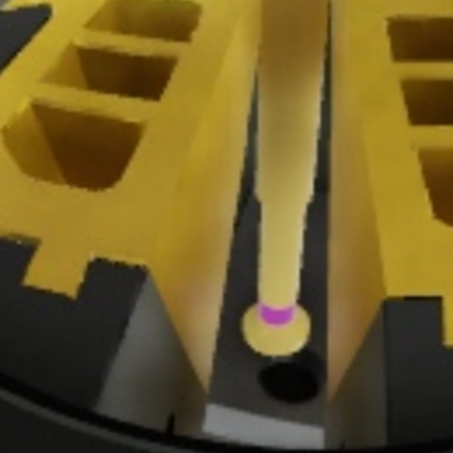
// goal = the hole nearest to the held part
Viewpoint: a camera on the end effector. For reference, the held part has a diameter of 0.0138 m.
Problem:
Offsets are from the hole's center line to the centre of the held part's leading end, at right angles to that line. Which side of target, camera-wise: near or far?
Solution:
Far.
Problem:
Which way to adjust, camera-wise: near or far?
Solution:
Near.
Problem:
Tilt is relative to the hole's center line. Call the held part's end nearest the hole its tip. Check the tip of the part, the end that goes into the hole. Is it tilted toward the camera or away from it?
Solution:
Toward the camera
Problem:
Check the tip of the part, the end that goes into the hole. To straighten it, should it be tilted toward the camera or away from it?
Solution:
Away from it
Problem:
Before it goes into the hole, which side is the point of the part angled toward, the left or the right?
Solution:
It's angled toward the right.
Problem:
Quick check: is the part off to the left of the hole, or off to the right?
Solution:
It's off to the left.
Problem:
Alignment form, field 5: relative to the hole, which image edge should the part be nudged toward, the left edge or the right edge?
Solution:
Right edge
